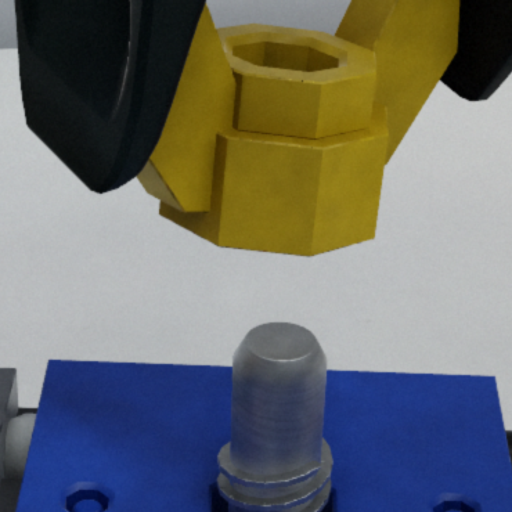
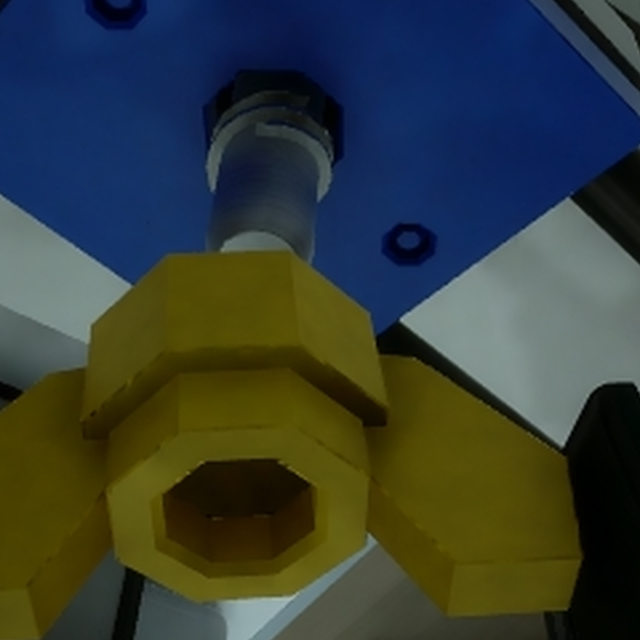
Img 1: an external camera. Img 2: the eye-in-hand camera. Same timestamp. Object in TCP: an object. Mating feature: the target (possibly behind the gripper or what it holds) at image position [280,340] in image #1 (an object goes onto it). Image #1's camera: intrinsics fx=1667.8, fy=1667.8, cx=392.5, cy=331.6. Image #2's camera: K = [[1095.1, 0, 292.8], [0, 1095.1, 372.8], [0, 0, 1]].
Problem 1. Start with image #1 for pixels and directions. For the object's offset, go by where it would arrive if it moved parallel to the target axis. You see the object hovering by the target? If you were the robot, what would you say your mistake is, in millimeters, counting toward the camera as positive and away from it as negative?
-1.4 mm
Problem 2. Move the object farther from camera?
No
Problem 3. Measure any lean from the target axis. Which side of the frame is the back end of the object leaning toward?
Right
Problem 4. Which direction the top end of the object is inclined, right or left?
It is inclined to the right.
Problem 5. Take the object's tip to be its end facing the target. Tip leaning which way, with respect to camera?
Toward the camera.
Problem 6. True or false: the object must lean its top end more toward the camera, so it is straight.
True
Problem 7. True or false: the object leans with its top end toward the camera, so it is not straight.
False
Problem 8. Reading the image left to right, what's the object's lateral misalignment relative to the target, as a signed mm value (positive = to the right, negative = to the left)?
-2.9 mm
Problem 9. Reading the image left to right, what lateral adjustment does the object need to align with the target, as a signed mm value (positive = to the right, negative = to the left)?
+2.9 mm
